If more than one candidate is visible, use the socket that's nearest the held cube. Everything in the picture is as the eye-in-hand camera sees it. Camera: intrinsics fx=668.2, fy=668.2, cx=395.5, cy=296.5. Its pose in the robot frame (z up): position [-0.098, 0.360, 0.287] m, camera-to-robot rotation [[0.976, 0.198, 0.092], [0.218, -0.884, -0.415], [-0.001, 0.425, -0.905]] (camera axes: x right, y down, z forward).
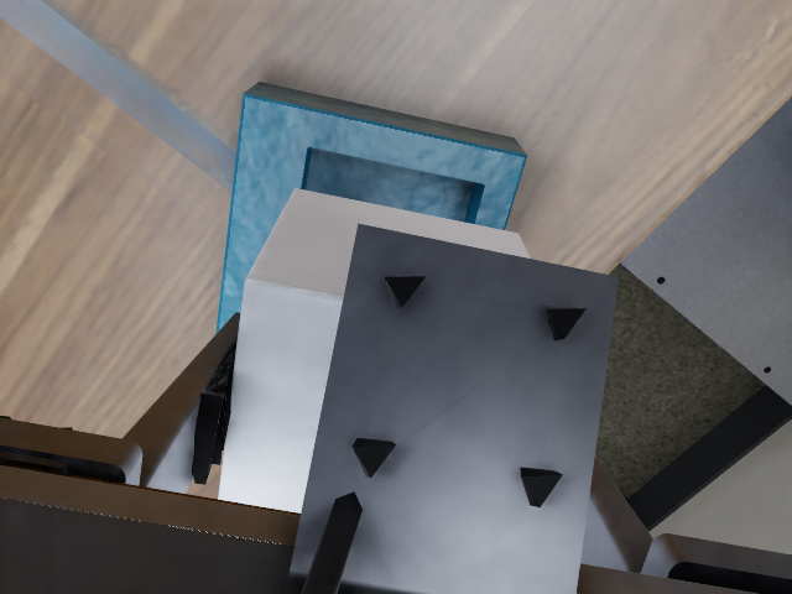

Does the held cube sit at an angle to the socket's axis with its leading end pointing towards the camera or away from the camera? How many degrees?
0 degrees
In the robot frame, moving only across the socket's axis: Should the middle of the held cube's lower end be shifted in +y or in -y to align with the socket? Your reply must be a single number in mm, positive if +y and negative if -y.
-8.6
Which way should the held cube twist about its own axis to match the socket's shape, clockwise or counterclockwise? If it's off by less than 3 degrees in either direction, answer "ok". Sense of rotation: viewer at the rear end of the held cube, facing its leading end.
ok
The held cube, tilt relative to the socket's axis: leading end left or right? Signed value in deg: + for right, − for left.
1
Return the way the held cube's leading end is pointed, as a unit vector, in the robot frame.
[0.01, 0.00, -1.00]
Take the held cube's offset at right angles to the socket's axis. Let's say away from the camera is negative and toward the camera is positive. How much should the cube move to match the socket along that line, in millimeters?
-8.2 mm
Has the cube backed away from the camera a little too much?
No
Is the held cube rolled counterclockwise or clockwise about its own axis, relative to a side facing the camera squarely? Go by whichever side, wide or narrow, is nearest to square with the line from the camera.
Clockwise
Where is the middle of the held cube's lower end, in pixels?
[385, 311]
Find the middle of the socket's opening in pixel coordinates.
[379, 249]
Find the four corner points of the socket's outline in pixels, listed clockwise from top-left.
[307, 146], [485, 184], [442, 339], [281, 308]
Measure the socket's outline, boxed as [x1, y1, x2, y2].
[281, 146, 485, 339]
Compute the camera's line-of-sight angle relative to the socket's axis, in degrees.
21
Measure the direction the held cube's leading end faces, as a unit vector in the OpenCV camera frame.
[0.01, -0.42, 0.91]
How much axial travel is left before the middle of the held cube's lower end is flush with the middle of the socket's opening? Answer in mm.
73.1 mm
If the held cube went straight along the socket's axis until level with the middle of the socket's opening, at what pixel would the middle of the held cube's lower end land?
[388, 230]
